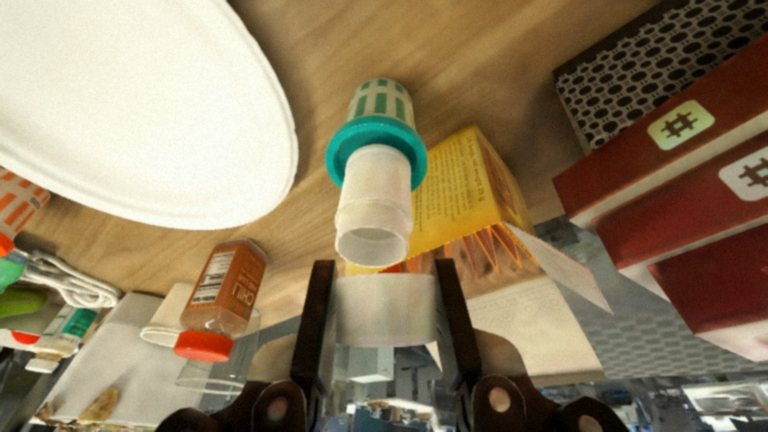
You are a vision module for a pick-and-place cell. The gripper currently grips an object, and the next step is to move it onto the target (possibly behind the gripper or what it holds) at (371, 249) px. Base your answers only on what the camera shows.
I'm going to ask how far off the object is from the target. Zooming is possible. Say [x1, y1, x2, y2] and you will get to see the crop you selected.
[270, 140, 510, 380]
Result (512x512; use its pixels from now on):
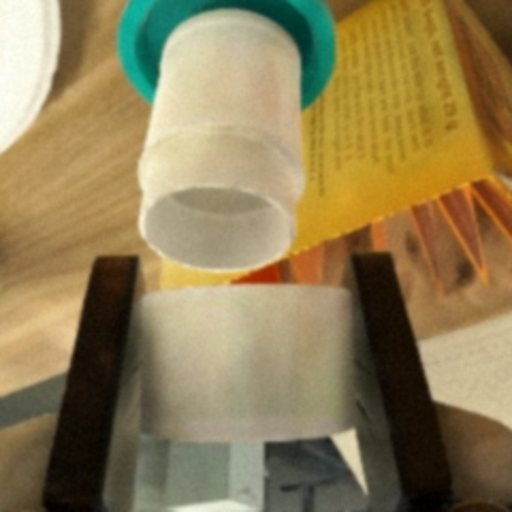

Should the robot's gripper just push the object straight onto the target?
No. Swing the object's rear end 4° left and 22° towards the camera, pivoting on its leading end. Move the object 6 mm left and 10 mm away from the camera. Then guide it straight on.
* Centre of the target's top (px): (217, 233)
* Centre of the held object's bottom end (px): (246, 294)
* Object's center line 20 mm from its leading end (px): (249, 431)
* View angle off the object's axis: 85°
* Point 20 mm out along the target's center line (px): (210, 334)
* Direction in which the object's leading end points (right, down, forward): [-0.02, -0.96, 0.29]

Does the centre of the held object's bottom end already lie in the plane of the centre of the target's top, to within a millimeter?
No
